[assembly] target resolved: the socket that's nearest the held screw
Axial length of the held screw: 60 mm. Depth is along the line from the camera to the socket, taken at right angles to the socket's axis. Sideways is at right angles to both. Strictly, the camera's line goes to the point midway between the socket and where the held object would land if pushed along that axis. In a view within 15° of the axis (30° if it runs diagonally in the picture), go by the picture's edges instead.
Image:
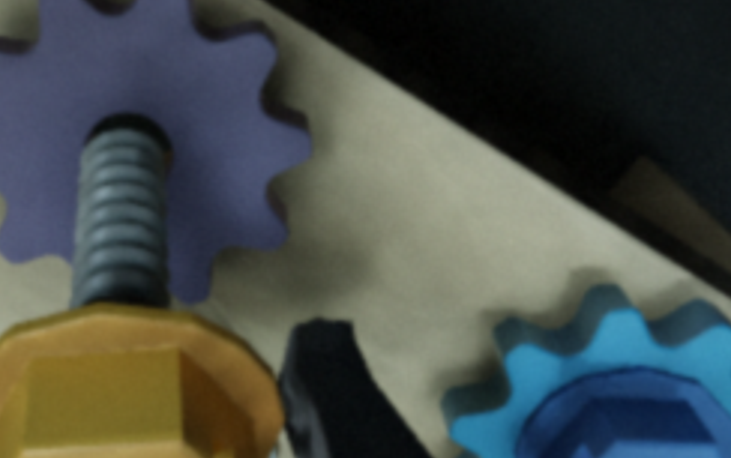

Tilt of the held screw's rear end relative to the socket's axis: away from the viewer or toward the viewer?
Away

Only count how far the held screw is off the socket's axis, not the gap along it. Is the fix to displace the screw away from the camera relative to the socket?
Yes

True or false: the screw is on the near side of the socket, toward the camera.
True

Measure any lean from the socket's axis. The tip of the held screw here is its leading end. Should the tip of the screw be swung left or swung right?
It should be swung right.
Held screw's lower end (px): (126, 154)
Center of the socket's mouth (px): (128, 155)
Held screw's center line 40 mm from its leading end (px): (123, 369)
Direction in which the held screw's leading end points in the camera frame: [-0.03, -0.60, 0.80]
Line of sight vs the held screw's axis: 36.0°
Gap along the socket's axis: 4.0 mm
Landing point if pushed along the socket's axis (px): (129, 145)
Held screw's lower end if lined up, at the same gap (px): (124, 165)
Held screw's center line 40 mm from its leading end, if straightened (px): (74, 288)
